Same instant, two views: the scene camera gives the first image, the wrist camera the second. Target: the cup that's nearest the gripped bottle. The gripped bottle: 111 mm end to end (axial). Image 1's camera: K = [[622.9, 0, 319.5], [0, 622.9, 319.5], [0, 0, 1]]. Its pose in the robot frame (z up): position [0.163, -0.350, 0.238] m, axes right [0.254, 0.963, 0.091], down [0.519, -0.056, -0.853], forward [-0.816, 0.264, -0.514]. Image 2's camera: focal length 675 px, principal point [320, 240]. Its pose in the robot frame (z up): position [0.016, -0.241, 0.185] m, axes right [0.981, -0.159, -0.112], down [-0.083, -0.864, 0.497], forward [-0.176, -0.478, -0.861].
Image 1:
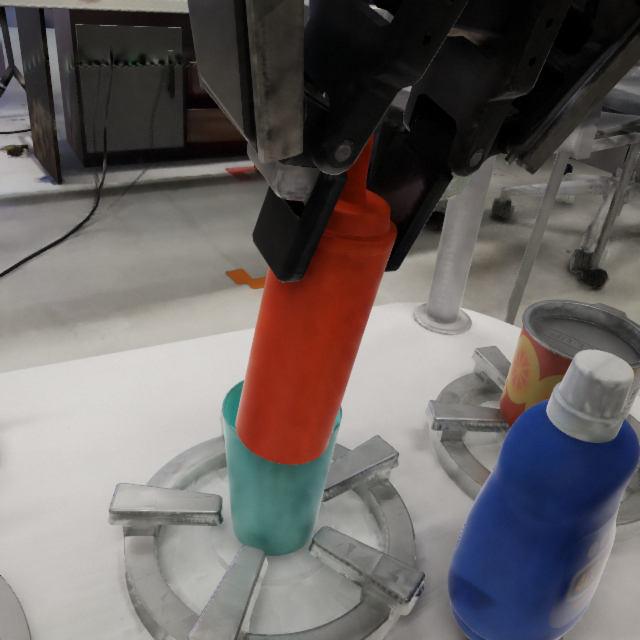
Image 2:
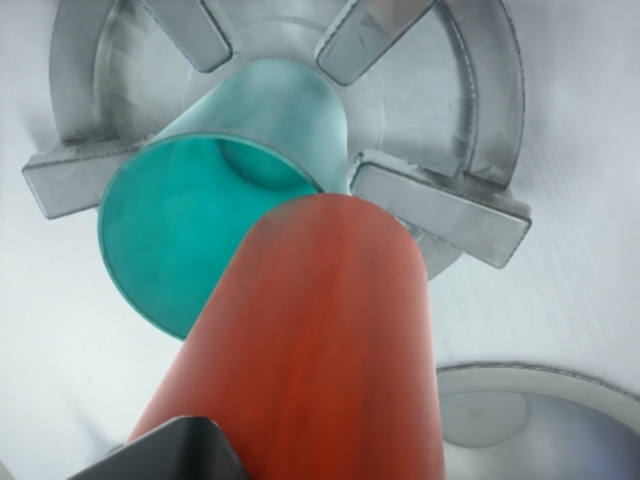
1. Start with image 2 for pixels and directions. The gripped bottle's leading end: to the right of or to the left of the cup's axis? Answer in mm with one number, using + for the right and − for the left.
+20.7
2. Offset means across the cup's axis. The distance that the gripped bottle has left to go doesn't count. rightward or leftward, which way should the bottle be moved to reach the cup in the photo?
leftward
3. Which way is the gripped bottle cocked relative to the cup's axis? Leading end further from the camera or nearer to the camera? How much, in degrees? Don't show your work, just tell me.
further, 8 degrees
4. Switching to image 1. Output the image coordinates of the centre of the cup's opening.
[282, 407]
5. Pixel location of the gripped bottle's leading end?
[282, 430]
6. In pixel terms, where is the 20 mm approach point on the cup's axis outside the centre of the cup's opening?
[285, 366]
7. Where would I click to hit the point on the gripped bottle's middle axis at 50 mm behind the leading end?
[314, 315]
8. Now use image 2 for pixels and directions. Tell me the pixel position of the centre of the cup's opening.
[220, 253]
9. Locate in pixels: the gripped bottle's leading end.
[329, 285]
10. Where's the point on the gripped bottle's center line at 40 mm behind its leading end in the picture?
[301, 426]
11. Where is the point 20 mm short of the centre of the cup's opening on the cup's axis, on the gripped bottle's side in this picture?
[190, 316]
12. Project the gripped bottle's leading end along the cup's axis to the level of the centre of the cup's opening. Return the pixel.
[332, 266]
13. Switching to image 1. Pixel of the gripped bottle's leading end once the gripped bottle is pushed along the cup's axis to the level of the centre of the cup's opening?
[281, 443]
